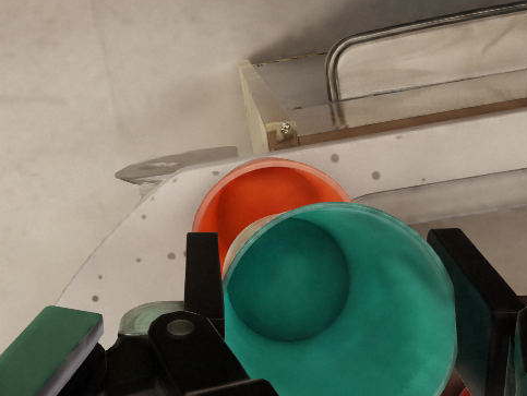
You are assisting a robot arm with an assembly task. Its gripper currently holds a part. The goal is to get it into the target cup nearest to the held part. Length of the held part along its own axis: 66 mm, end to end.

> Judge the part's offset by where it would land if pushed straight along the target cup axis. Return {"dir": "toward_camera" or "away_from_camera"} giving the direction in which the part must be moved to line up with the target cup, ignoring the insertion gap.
{"dir": "away_from_camera"}
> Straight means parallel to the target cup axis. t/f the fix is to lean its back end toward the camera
false
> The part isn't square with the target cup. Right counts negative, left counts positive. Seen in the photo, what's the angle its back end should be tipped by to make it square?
7°
